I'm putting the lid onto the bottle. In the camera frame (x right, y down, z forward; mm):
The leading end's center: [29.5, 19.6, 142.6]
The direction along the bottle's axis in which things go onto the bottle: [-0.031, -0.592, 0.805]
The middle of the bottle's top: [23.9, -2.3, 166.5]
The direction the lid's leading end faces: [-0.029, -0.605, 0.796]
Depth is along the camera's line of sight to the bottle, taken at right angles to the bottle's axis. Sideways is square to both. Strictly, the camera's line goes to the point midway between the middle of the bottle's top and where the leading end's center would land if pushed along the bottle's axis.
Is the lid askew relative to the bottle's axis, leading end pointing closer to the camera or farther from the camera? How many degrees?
1 deg closer
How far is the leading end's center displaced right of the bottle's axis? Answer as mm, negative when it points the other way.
3.3
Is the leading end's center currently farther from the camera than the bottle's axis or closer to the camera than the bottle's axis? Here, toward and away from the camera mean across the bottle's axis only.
Farther
